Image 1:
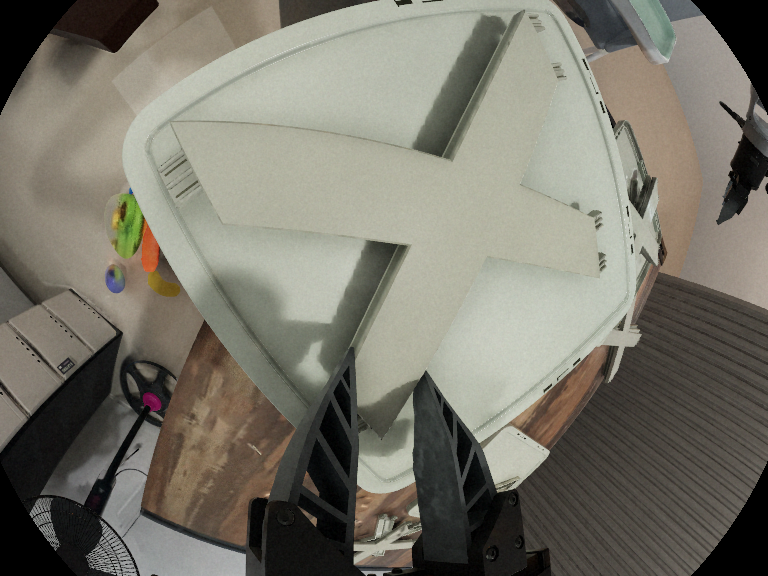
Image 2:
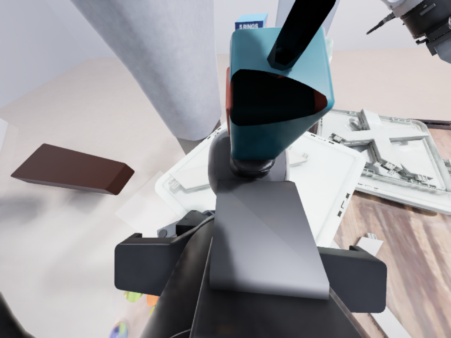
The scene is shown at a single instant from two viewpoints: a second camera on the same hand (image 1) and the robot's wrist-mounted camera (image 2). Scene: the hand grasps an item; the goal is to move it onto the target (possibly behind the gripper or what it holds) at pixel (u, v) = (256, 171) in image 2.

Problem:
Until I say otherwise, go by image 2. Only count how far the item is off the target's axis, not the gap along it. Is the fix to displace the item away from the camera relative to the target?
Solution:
Yes
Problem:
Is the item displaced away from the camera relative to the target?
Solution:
No
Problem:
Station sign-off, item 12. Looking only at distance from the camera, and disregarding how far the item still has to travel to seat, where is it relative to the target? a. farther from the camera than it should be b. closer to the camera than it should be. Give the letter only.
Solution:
b
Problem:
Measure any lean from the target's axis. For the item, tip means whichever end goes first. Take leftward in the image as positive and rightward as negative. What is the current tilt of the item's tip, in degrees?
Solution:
3°
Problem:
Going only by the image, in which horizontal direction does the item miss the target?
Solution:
Leftward
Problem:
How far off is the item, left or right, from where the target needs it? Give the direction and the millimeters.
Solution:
28.7 mm left
